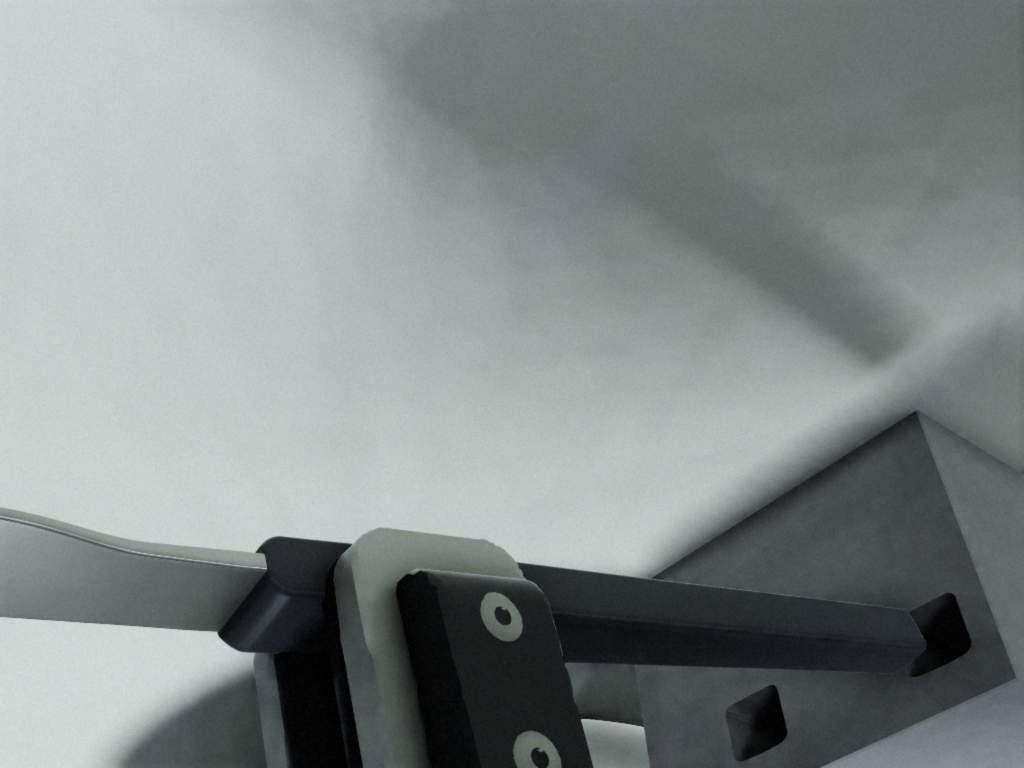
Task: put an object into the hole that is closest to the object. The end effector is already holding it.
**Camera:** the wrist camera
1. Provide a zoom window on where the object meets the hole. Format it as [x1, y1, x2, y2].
[694, 438, 1024, 768]
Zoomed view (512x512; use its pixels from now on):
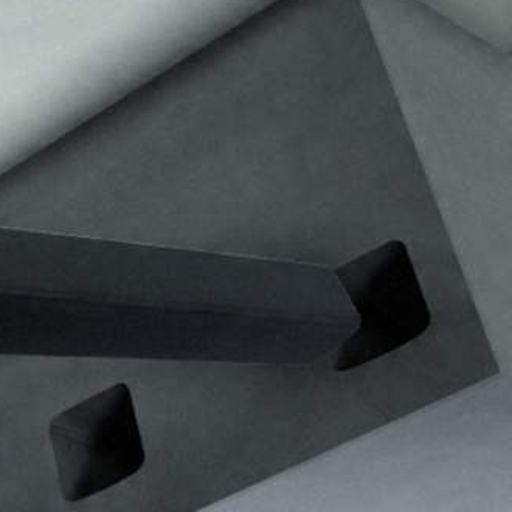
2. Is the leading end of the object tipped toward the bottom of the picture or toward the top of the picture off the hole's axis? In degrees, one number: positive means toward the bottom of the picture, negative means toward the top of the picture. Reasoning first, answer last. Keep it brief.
Leading end at (319, 316)
30 mm back along its center line: (130, 302)
If it were straight, that would be at (127, 233)
The difference has a component of 60.9 px toward the bottom of the picture
At about 10.78 px/mm, that's 60.9 / 10.78 = 5.6 mm
Its back end leans asin(5.6 / 30) = 11° that way, so its leading end points toward the top of the picture
So: -11
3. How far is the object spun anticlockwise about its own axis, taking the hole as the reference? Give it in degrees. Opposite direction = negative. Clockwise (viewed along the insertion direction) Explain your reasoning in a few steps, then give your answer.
Across its leading end, its midline runs from (301, 284) to (337, 349)
Matched to the hole, that would run from (304, 282) to (334, 351)
So it's rolled about 7° anticlockwise
So: 7
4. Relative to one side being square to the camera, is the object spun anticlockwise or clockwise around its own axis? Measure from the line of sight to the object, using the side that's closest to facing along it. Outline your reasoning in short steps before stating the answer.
Across its leading end, its midline runs from (301, 284) to (337, 349)
Square to the camera, that would run from (319, 278) to (318, 354)
So it's rolled about 35° anticlockwise
So: anticlockwise
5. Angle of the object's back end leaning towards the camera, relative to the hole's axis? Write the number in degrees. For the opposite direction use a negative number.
6
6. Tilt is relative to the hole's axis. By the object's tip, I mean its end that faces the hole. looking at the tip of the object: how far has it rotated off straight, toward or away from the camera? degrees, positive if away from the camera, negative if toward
+6°
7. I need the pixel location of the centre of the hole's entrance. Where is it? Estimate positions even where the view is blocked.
(367, 307)
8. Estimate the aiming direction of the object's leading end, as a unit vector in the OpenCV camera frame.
[0.78, 0.18, 0.60]
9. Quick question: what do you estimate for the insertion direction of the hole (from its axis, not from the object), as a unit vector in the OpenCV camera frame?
[0.77, 0.37, 0.52]
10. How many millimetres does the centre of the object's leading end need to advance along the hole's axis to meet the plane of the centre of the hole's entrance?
6.3 mm
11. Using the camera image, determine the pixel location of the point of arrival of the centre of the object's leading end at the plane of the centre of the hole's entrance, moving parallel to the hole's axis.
(355, 332)
